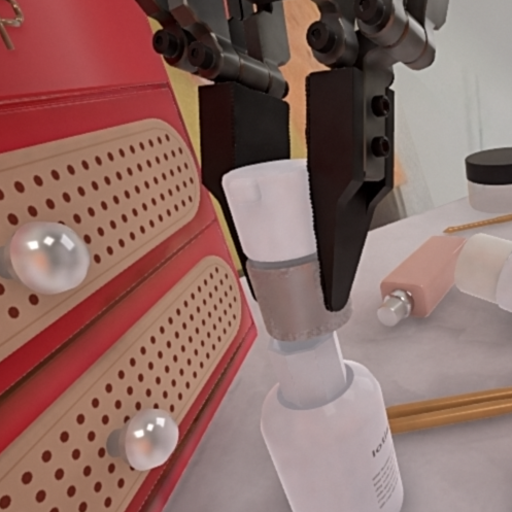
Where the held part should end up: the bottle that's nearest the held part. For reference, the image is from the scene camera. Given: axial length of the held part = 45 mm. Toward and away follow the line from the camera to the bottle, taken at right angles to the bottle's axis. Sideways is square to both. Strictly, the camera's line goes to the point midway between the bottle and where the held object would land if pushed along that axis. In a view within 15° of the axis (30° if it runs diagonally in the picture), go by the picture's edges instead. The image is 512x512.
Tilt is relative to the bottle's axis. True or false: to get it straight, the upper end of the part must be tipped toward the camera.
True
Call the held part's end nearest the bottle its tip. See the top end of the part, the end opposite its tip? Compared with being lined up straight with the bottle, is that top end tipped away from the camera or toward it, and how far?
Away from the camera, 2 degrees.
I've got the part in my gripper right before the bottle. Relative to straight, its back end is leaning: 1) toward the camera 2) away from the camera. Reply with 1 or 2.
2
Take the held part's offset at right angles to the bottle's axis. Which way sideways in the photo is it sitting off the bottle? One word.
right
